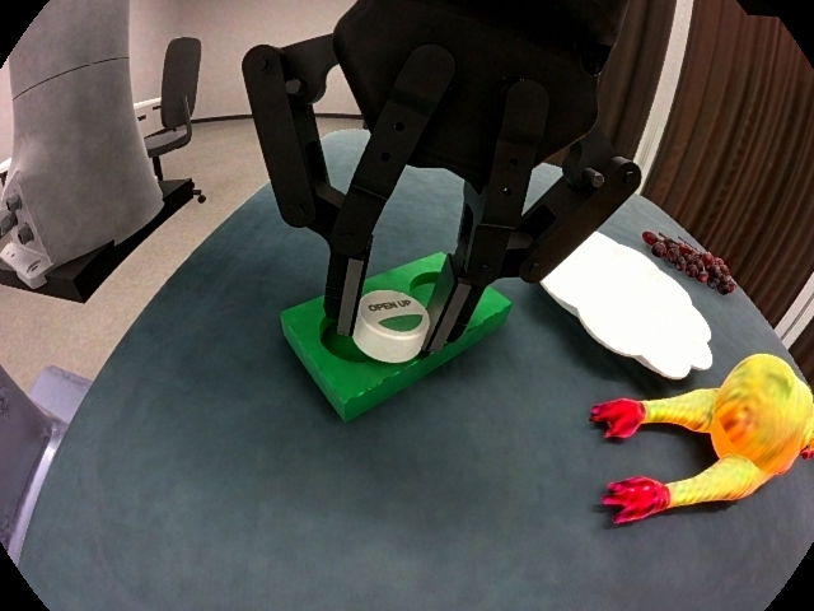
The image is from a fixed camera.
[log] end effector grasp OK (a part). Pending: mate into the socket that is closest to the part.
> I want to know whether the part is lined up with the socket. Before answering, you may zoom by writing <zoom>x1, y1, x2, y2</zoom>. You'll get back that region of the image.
<zoom>240, 160, 510, 430</zoom>
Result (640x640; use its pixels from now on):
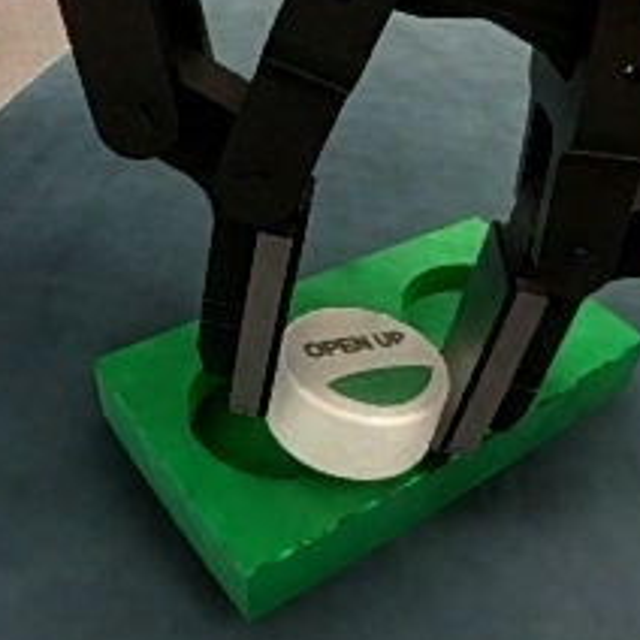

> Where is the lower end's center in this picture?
(348, 415)

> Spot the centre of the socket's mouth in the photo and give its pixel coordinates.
(282, 403)

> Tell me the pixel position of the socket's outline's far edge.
(290, 339)

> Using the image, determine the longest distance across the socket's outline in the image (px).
192

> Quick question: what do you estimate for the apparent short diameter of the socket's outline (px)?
138

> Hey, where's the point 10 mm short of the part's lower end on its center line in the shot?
(360, 375)

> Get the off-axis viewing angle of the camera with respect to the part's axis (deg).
48

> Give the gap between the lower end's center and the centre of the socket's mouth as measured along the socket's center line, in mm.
2.8

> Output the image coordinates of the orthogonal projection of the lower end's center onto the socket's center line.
(282, 393)

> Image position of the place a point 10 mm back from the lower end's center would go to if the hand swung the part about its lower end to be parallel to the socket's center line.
(353, 376)

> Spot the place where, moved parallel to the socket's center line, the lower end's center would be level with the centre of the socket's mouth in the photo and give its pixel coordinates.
(347, 425)

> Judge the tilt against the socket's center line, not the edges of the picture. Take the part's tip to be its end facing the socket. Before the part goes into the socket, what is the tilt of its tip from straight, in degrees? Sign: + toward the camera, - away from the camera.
+4°

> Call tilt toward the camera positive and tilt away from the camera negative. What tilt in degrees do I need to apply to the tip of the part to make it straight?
-4°

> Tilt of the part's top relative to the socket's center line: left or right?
right

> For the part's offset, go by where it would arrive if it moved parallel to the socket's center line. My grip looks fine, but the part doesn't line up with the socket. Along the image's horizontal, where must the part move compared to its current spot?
To the left of it.

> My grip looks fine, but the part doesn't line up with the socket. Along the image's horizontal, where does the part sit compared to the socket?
To the right of it.

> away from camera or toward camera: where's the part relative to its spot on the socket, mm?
toward camera, 4.5 mm

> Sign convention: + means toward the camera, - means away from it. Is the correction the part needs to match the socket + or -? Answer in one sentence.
The correction is -.
